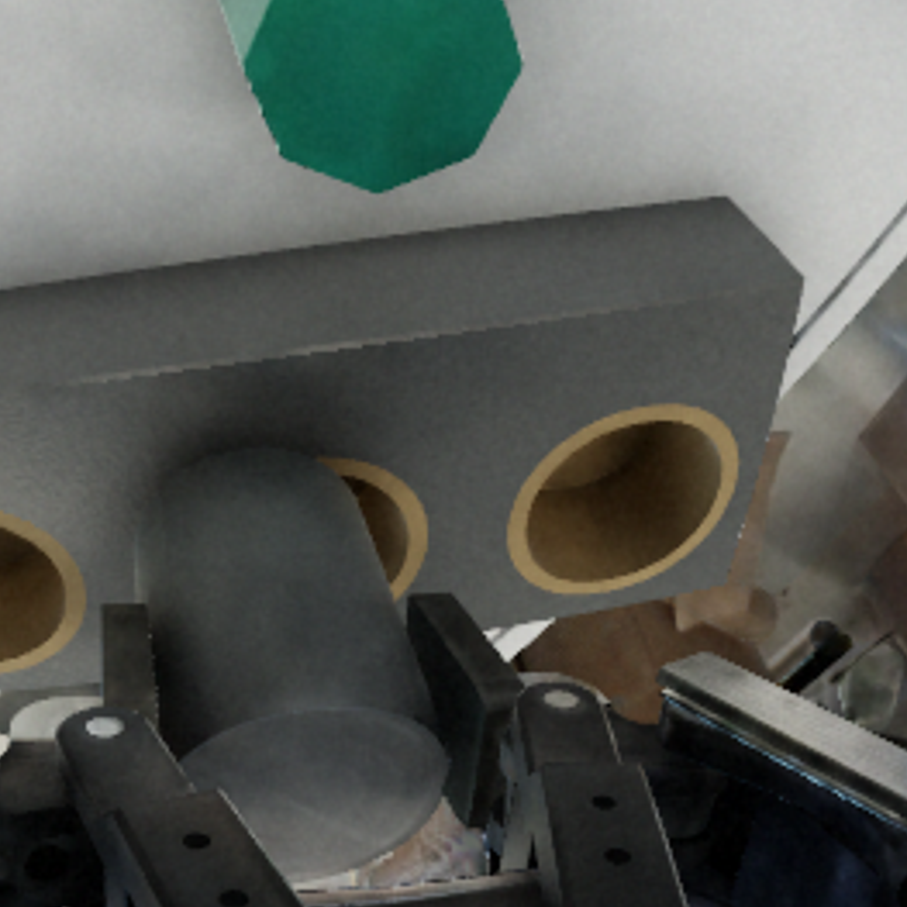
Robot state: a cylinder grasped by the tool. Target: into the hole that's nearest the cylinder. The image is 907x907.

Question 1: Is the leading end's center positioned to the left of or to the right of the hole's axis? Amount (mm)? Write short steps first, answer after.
Leading end at (248, 541), hole at (299, 558)
Gap along the axis ≈ 4.6 mm
Pushed straight in, it lands at (246, 524)
Its miss has a component of 46.6 px to the left
Scale that way ≈ 5.21 px/mm
Offset = 46.6 / 5.21 = 8.9 mm
So: Left, 8.9 mm

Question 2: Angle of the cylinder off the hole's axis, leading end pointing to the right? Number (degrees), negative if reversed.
-3

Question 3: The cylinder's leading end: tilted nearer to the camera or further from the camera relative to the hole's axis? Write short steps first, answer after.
If it were straight, the cylinder would be seen about 45° from end-on
It's seen about 39° from end-on
Its back end leans 45 - 39 = 6° nearer to the camera, so its leading end points further from the camera
So: Further

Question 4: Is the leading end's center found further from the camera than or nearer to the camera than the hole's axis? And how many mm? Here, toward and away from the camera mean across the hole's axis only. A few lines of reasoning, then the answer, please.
Leading end at (248, 541), hole at (299, 558)
Gap along the axis ≈ 4.6 mm
Pushed straight in, it lands at (246, 524)
Its miss has a component of 42.8 px nearer to the camera
Scale that way ≈ 3.64 px/mm
Offset = 42.8 / 3.64 = 11.8 mm
So: Nearer, 11.8 mm

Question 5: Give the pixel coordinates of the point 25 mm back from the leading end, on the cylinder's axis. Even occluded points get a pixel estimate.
(267, 633)

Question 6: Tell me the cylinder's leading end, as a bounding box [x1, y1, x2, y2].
[133, 444, 361, 625]

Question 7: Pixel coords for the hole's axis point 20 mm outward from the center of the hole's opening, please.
(313, 636)

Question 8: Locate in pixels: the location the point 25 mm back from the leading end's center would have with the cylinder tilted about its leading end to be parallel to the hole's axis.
(262, 644)
